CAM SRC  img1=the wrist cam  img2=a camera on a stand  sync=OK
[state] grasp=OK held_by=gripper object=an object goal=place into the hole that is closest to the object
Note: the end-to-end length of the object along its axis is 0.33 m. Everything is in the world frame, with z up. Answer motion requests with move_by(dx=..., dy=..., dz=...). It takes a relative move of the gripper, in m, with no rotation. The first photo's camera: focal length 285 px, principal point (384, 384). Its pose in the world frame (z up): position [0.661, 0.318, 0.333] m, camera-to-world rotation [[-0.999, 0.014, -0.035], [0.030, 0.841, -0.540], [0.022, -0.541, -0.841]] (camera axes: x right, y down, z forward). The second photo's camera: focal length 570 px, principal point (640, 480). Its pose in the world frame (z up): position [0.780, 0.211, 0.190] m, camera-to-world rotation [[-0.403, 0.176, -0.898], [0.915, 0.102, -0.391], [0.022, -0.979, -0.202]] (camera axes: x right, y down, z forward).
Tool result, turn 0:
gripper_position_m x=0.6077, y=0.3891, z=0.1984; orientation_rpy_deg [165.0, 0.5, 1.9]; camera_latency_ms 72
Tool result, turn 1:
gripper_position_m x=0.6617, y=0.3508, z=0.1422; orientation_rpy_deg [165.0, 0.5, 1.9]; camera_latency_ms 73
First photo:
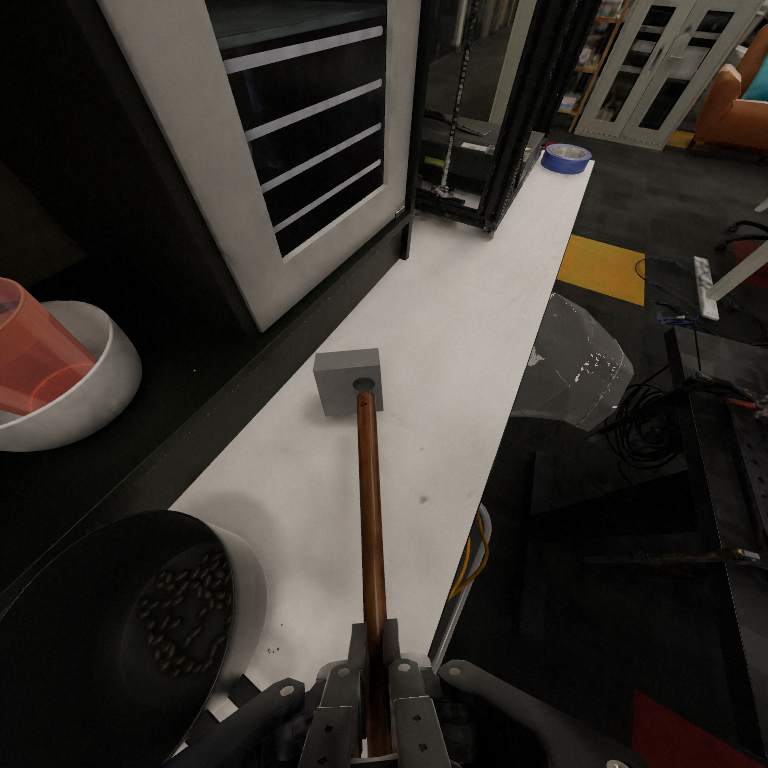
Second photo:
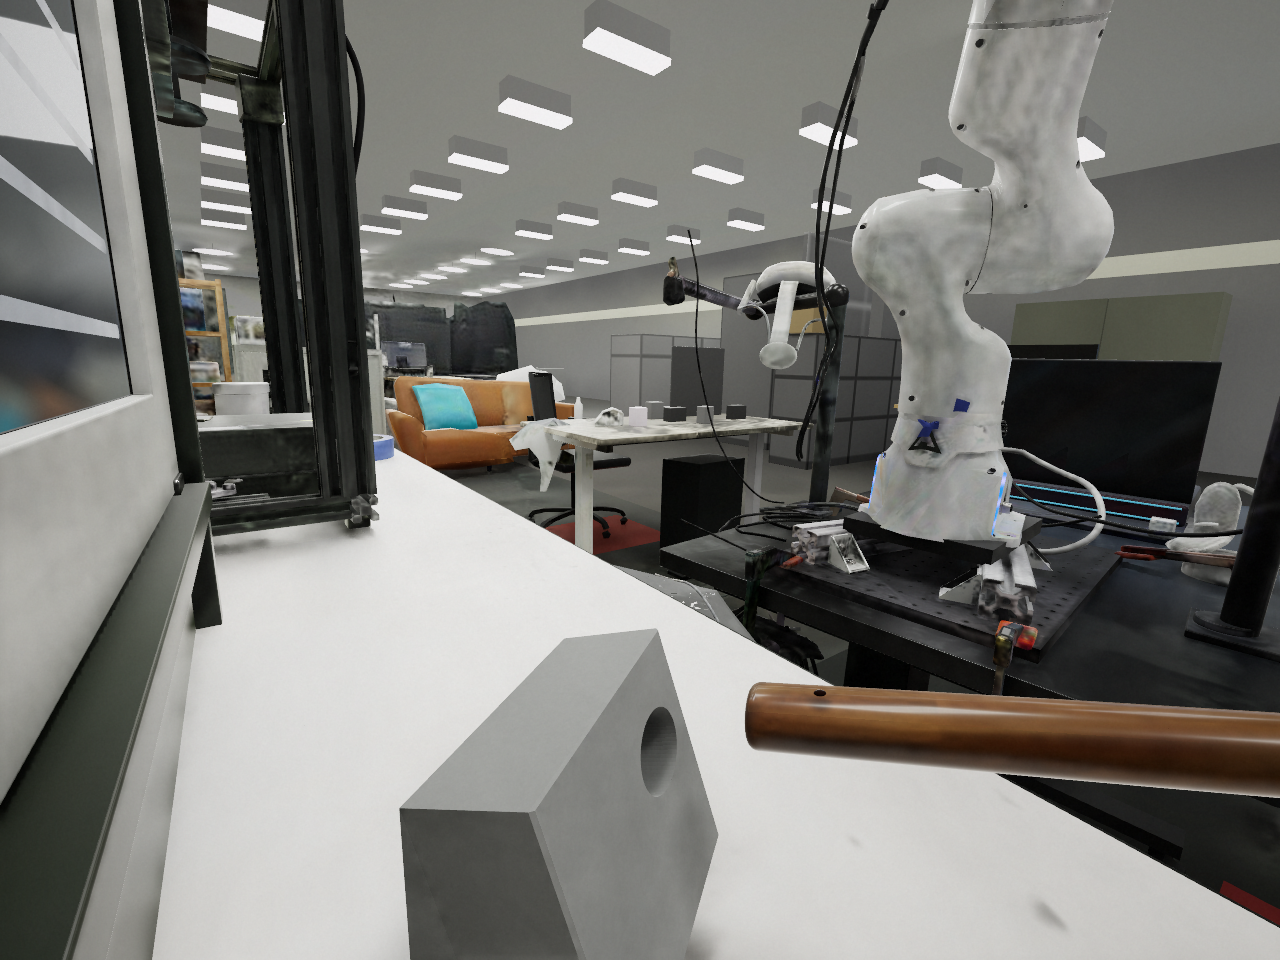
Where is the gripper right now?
x=0.6617, y=0.3508, z=0.1422
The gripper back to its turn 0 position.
move_by(dx=-0.0540, dy=0.0383, dz=0.0562)
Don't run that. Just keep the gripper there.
move_by(dx=0.0000, dy=0.0000, dz=0.0000)
